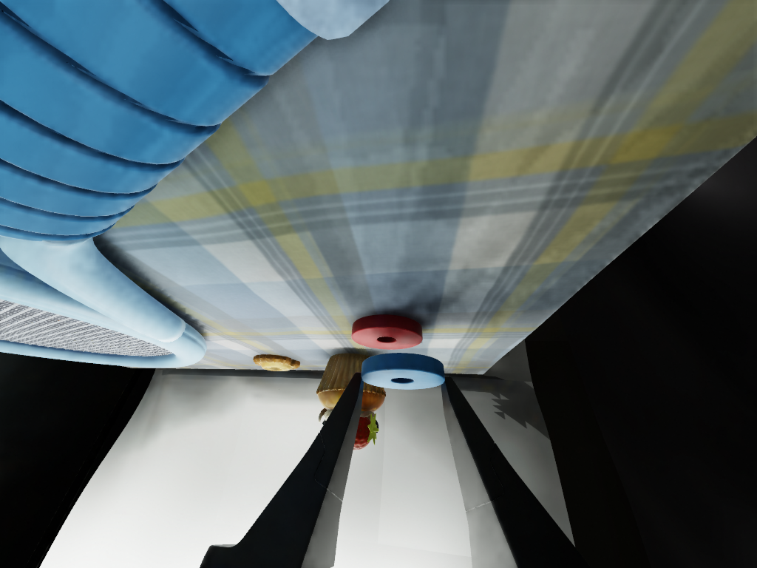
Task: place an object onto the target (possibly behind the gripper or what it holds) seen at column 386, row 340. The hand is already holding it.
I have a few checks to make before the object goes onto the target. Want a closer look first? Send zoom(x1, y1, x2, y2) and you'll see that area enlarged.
zoom(310, 270, 500, 460)
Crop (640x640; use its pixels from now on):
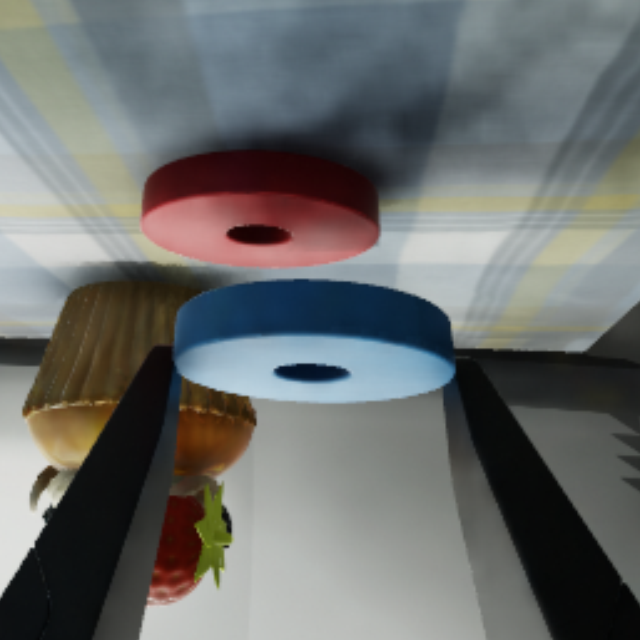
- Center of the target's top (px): [259, 236]
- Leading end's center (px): [311, 322]
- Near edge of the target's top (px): [255, 193]
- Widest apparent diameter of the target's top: 243 px
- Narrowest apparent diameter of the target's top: 75 px
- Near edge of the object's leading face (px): [316, 277]
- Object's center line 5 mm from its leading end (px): [311, 354]
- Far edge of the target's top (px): [261, 269]
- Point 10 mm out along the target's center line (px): [257, 291]
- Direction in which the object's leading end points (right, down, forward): [0.05, -0.82, 0.57]
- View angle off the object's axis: 74°
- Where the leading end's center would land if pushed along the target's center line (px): [311, 223]
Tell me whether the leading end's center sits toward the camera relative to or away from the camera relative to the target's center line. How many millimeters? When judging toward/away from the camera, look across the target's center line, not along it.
Toward, 8.4 mm
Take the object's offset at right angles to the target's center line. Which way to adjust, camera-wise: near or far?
Far.
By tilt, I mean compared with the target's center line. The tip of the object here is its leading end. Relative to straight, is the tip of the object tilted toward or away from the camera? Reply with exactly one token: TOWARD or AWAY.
AWAY
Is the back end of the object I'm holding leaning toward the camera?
Yes.
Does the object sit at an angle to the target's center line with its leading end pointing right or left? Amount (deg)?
0°
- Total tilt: 4°
